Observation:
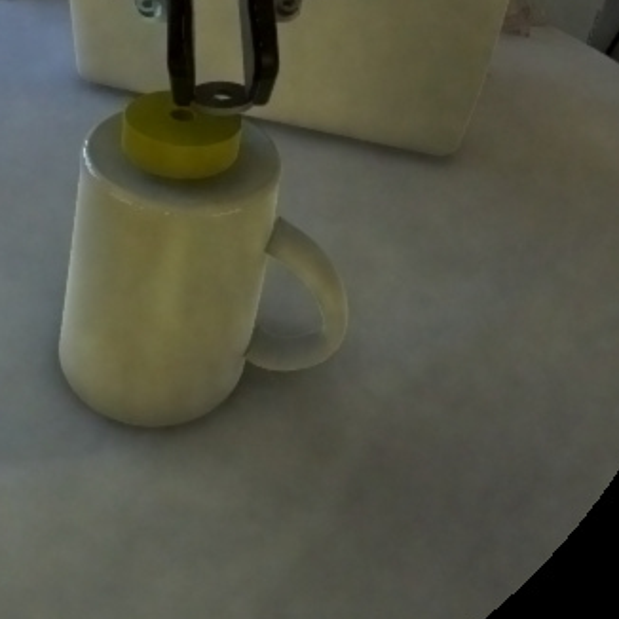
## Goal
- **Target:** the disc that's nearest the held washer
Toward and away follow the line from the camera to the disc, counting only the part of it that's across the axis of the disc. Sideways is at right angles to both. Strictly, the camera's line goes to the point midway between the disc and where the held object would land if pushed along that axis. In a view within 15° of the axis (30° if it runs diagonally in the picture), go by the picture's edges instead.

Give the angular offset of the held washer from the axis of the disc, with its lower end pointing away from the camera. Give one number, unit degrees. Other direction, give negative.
-1.3
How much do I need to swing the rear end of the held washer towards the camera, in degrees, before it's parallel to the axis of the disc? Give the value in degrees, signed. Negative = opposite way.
1.3
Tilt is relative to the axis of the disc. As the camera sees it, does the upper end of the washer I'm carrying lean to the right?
No
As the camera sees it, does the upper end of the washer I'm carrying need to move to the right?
Yes
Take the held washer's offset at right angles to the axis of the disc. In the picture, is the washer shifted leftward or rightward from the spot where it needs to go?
It's shifted rightward.
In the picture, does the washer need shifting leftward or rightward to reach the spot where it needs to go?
It needs shifting leftward.
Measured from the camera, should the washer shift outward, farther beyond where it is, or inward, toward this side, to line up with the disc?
Outward
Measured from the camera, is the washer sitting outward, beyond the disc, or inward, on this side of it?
Inward
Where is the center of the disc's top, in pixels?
[183, 114]
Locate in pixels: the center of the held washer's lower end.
[221, 100]
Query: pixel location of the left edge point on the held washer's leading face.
[187, 100]
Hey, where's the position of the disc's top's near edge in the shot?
[177, 145]
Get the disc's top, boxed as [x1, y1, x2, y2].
[123, 89, 242, 146]
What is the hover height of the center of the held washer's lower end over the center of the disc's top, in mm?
8 mm
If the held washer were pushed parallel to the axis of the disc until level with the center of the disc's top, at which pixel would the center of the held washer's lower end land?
[217, 126]
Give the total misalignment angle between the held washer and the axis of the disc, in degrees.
5.0°
